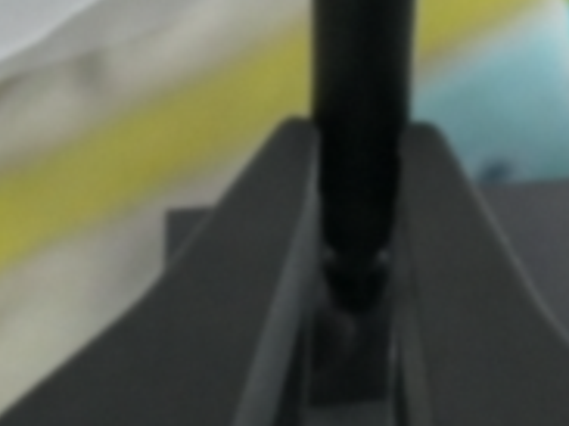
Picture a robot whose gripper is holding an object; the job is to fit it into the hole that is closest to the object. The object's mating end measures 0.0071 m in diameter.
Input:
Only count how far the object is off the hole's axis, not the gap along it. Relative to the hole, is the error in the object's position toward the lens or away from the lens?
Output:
Away from the lens
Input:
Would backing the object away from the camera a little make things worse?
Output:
Yes
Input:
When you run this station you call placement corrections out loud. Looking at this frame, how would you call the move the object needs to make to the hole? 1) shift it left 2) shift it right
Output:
1
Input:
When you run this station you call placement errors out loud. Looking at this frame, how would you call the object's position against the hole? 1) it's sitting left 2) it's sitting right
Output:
2
